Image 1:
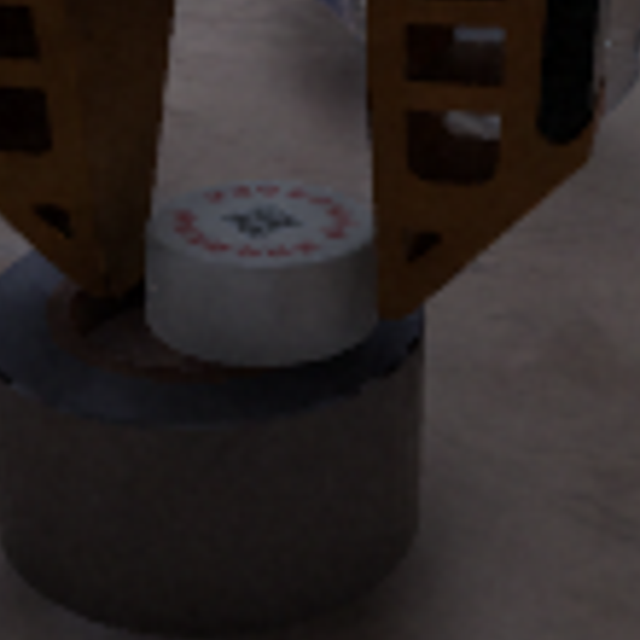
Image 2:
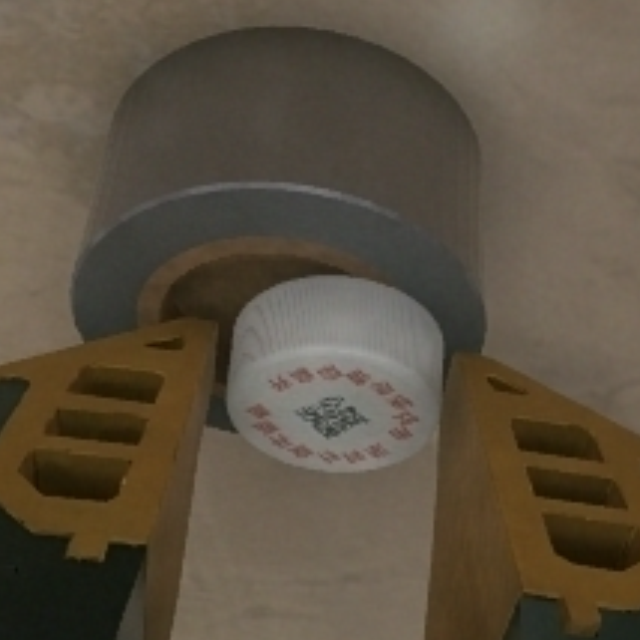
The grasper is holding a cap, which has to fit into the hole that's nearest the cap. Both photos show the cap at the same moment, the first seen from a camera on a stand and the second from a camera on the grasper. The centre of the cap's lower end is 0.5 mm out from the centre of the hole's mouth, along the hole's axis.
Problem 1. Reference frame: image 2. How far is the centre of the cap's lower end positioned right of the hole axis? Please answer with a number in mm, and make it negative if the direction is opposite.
9.1
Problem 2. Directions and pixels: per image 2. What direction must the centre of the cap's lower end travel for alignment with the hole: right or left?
left
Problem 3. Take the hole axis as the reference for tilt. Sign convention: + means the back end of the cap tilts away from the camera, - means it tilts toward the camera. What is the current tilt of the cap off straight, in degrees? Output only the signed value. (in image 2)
-1.6
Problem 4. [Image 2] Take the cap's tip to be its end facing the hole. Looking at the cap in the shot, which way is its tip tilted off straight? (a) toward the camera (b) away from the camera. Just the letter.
b
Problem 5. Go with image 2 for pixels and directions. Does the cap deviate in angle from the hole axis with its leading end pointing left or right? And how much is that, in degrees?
right, 0.5 deg
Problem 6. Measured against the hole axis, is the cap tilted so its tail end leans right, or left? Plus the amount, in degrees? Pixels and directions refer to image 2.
left, 0.5 deg
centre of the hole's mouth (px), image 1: [197, 305]
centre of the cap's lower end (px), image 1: [263, 312]
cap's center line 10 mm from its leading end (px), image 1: [262, 241]
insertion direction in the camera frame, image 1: [-0.09, 0.92, 0.38]
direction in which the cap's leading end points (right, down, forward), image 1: [-0.08, 0.93, 0.35]
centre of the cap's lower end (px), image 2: [337, 344]
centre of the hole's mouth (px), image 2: [276, 330]
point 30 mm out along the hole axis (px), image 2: [255, 514]
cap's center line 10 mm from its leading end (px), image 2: [333, 400]
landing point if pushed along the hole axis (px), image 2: [338, 341]
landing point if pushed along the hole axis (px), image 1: [263, 315]
